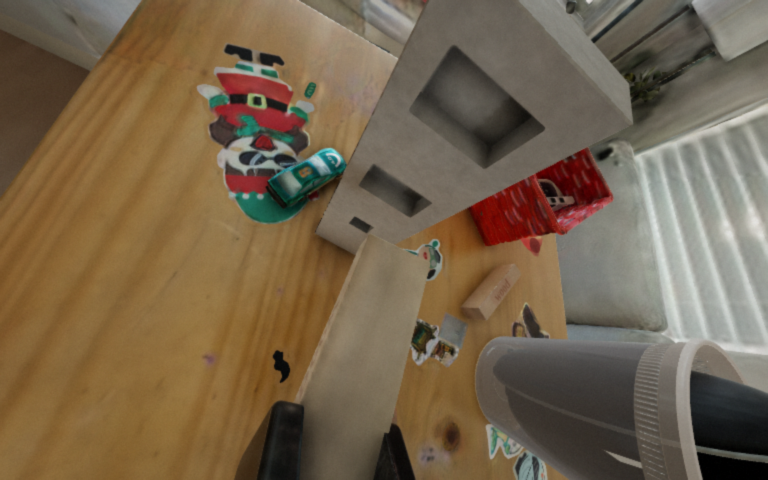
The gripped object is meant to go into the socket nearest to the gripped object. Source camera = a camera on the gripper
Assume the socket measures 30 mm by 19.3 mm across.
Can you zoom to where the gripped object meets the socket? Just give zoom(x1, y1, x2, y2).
zoom(190, 60, 610, 480)
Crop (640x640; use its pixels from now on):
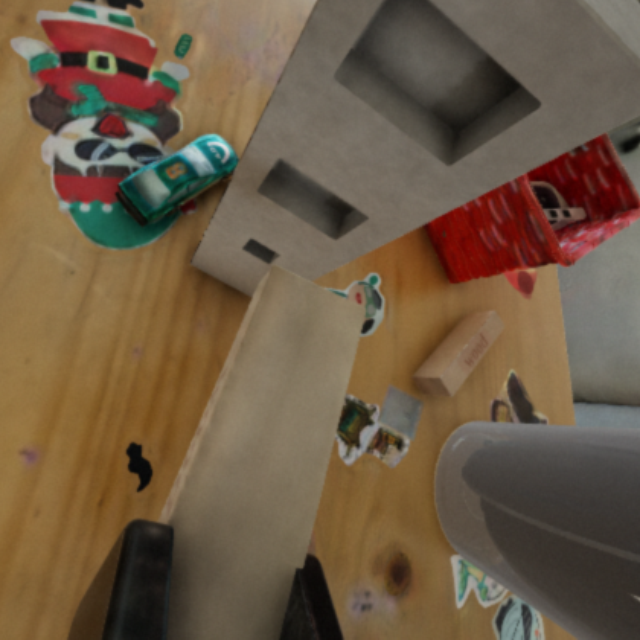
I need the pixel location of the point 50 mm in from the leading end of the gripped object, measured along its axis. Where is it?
x=233, y=524
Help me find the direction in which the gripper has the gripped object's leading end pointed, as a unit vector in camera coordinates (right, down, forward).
[0.31, -0.84, 0.45]
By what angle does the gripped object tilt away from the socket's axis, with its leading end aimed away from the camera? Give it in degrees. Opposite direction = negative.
3.7
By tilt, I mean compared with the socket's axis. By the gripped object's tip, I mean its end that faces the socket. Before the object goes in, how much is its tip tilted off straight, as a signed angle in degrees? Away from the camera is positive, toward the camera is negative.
+3.7°
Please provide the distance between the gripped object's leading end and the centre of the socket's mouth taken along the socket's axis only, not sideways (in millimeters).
28 mm
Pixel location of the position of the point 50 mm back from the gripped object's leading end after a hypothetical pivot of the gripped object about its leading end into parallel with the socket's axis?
x=221, y=515
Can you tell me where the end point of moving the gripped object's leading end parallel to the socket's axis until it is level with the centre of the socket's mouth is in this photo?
x=344, y=211
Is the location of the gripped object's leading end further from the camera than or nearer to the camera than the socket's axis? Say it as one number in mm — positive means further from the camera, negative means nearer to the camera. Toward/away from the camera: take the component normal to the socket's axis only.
-3
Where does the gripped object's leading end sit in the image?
x=310, y=295
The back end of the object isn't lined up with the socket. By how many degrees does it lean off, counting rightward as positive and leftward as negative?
+3.0°
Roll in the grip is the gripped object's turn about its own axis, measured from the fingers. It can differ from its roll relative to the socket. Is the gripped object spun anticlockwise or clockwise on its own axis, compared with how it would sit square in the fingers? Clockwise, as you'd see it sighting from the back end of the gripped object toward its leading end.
Anticlockwise
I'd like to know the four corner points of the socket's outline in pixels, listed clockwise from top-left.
x=278, y=157, x=370, y=218, x=335, y=240, x=256, y=191
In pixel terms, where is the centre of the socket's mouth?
x=310, y=204
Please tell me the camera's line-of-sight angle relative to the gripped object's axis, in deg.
65.4 deg
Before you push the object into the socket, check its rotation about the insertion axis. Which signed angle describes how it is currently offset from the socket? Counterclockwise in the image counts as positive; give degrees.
+5.1°
